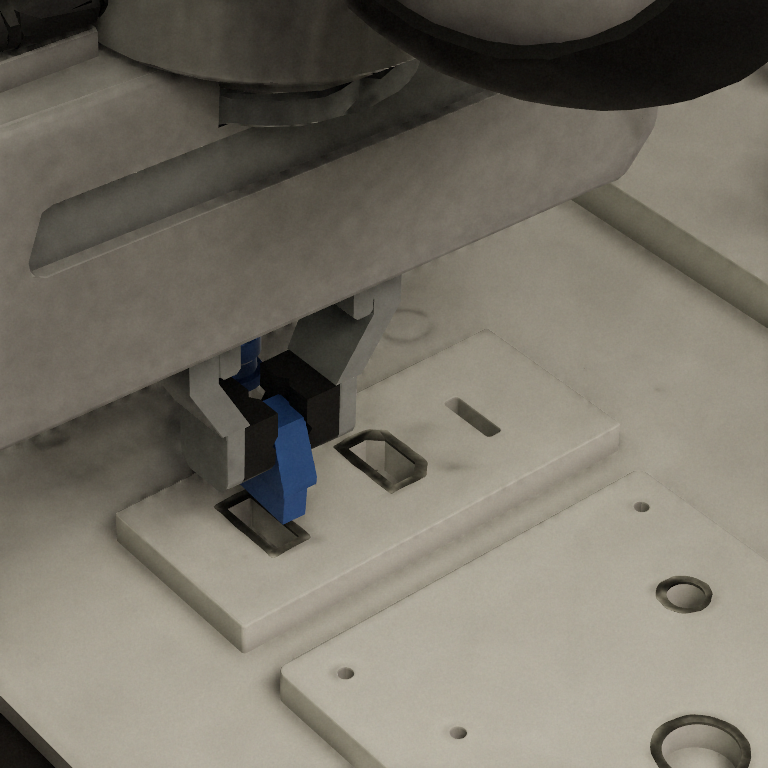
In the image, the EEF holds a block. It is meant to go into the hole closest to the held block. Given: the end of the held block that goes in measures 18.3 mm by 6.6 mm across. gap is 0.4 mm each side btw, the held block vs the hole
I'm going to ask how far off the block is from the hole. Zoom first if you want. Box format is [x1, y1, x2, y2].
[190, 410, 390, 610]
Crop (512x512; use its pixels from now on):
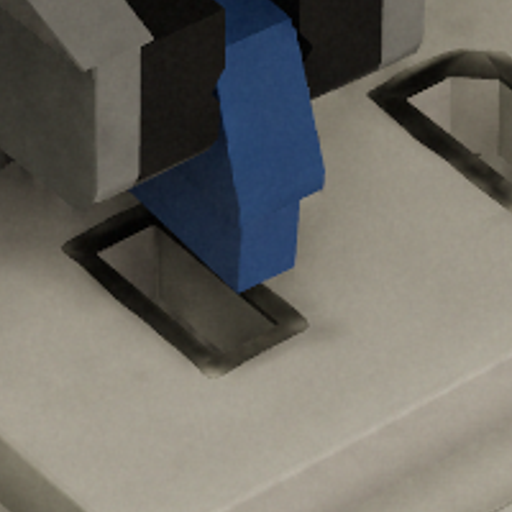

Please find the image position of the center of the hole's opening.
[185, 286]

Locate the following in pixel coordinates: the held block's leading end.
[206, 223]

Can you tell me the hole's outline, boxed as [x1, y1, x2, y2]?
[90, 217, 281, 358]

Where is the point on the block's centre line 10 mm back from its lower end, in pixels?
[211, 141]

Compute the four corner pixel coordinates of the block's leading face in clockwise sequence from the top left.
[118, 181], [176, 154], [295, 266], [237, 294]

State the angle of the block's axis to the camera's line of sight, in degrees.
47.8

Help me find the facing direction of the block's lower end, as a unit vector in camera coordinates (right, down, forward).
[-0.07, 0.77, 0.64]

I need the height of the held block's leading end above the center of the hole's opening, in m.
0.0082

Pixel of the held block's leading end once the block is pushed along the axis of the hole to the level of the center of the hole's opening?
[207, 291]

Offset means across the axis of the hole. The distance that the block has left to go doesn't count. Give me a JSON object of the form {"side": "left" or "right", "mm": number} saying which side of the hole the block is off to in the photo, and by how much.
{"side": "right", "mm": 2.0}

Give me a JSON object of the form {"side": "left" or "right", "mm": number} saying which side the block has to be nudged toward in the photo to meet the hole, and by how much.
{"side": "left", "mm": 2.0}

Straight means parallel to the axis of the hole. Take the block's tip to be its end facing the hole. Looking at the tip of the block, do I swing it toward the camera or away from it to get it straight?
Toward

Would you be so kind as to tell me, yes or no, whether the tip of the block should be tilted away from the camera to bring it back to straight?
No

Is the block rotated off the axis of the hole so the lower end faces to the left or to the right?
Left
